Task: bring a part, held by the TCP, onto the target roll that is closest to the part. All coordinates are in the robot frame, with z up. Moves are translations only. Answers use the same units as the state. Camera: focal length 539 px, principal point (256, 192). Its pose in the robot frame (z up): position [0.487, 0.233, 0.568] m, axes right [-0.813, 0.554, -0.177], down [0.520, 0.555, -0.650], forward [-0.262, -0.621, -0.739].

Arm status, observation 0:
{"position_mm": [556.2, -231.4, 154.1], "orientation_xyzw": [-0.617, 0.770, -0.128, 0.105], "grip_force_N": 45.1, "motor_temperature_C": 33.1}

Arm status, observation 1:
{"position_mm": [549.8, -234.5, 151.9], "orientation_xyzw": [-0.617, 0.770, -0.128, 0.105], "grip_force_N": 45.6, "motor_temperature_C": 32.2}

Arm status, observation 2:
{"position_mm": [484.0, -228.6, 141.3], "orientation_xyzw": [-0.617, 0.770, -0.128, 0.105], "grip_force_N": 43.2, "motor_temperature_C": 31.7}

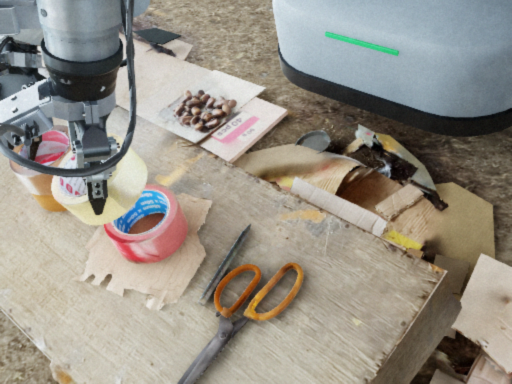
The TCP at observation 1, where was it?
[549.8, -234.5, 151.9]
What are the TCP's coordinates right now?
[484.0, -228.6, 141.3]
